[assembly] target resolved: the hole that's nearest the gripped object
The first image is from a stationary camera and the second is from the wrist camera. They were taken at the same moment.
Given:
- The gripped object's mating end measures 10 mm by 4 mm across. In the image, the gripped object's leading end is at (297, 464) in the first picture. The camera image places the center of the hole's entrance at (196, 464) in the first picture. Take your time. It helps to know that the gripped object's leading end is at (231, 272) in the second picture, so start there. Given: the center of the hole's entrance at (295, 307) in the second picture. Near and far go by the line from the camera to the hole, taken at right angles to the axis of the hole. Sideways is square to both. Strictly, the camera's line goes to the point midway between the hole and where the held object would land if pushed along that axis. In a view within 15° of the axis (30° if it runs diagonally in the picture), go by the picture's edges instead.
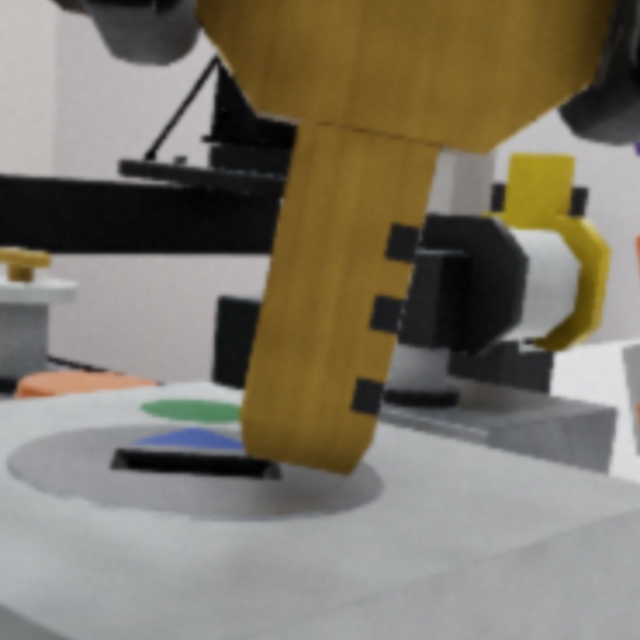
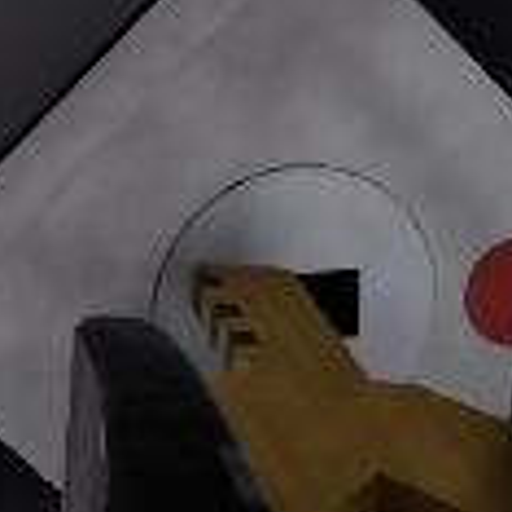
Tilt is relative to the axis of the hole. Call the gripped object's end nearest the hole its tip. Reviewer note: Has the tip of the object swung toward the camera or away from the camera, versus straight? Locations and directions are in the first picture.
The tip has swung 2° toward the camera.

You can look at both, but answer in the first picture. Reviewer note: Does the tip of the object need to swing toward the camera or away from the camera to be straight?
The tip needs to swing 2° away from the camera.

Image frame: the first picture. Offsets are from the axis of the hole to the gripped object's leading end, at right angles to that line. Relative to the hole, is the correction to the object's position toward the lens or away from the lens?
Away from the lens

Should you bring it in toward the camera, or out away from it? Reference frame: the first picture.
Out away from it

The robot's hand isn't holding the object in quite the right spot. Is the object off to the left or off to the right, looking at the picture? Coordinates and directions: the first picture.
It's off to the right.

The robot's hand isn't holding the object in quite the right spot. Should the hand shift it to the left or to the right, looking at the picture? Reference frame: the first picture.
It should shift it to the left.

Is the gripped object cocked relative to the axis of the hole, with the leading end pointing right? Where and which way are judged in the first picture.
no

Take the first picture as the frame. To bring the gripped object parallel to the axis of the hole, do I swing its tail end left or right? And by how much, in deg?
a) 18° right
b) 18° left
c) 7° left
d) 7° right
c
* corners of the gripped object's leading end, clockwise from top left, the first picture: (239, 448), (354, 472), (357, 480), (237, 456)
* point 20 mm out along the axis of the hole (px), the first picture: (212, 205)
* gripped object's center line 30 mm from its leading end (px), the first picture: (387, 46)
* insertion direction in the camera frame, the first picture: [-0.06, 0.97, 0.25]
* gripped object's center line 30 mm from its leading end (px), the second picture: (339, 444)
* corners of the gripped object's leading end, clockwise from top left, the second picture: (187, 255), (278, 260), (275, 289), (184, 284)
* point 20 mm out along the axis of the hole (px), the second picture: (399, 410)
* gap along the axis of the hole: 2 mm
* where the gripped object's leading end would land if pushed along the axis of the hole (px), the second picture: (224, 265)
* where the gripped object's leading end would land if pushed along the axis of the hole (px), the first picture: (295, 485)

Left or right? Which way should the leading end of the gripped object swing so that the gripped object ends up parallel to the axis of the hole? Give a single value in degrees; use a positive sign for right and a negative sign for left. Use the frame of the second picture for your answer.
-6
